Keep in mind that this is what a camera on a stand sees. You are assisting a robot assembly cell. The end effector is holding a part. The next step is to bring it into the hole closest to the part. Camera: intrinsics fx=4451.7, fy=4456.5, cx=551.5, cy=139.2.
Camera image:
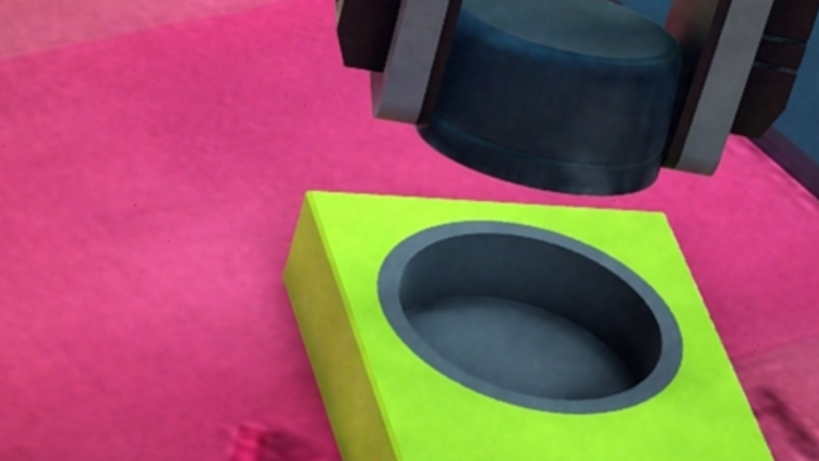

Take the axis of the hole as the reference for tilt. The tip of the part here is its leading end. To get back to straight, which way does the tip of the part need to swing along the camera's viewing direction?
Away from the camera
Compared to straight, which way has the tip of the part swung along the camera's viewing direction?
Toward the camera
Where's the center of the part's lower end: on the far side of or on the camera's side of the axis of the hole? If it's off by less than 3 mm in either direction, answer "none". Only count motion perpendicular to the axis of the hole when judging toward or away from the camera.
camera's side
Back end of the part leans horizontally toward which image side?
Left
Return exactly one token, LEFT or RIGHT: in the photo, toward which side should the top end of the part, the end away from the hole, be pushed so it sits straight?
RIGHT
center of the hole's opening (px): (530, 314)
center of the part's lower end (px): (535, 150)
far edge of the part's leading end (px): (548, 115)
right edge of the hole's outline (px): (661, 354)
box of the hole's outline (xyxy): [398, 233, 662, 399]
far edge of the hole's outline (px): (552, 243)
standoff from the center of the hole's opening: 28.1 mm
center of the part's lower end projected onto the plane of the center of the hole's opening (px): (481, 326)
